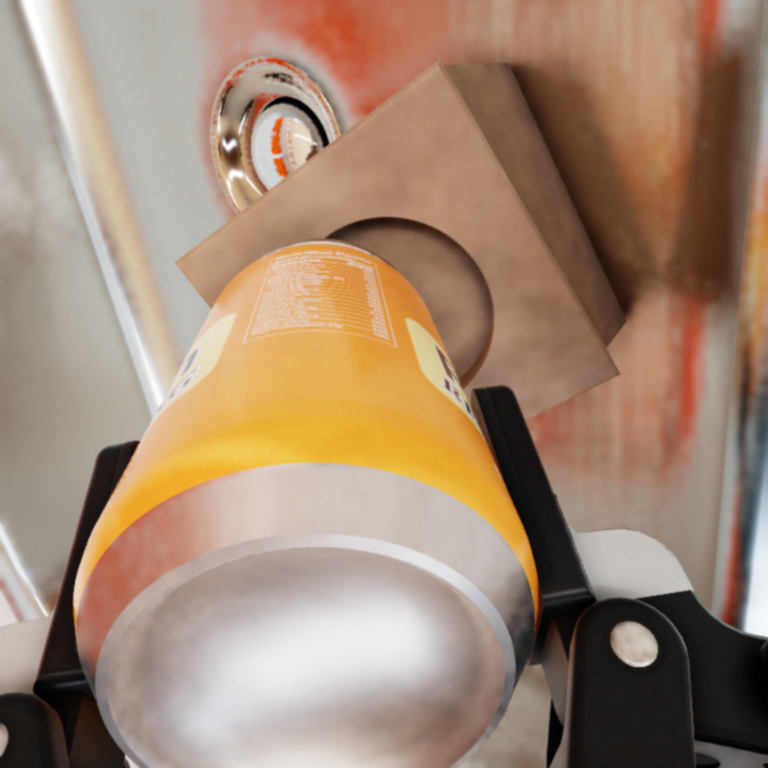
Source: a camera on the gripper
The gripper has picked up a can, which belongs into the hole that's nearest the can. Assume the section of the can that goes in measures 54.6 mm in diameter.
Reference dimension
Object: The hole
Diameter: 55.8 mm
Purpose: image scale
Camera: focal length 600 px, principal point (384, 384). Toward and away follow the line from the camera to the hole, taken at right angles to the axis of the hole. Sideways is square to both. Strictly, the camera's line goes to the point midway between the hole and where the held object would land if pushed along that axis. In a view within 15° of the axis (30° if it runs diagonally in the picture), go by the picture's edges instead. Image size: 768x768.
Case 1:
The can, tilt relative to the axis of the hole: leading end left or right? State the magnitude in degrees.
Left, 11 deg
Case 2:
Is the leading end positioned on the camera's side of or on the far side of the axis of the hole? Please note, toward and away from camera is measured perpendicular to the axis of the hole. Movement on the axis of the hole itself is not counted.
Far side
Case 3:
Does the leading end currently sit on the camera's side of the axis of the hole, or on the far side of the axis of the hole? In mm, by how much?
Far side, 9 mm
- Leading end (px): (323, 339)
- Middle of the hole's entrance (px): (389, 322)
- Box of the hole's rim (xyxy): [288, 216, 494, 414]
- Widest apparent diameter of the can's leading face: 205 px
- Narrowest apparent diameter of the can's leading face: 189 px
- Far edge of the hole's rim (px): (346, 402)
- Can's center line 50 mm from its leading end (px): (320, 440)
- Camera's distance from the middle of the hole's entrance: 16.3 cm
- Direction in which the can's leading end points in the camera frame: [-0.08, -0.44, 0.89]
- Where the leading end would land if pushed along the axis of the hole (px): (330, 327)
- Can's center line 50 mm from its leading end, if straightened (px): (263, 433)
